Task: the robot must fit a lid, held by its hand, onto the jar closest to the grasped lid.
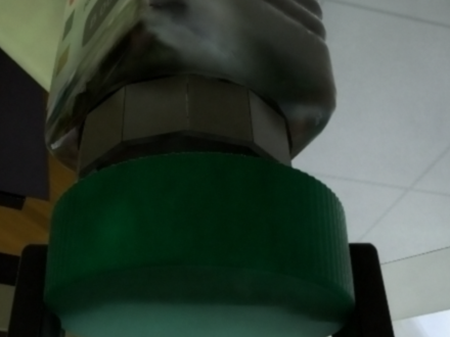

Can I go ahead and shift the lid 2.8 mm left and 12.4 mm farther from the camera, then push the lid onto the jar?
Not yet. Swing the lid's rear end 6° closer to the camera, pivoting on its leading end. Then make that move, and push it straight on.
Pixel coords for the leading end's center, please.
(196, 232)
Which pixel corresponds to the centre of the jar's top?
(184, 207)
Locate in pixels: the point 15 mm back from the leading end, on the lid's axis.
(197, 293)
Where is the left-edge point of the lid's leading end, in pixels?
(54, 233)
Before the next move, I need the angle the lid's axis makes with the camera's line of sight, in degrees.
64
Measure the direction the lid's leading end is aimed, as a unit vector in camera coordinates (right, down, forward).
[0.01, -0.88, 0.48]
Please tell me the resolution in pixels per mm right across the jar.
3.7
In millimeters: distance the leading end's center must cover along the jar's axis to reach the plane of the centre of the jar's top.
15.8 mm
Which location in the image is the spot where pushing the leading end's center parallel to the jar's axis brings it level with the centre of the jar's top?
(195, 178)
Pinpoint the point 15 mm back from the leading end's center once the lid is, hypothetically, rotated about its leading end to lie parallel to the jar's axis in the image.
(198, 290)
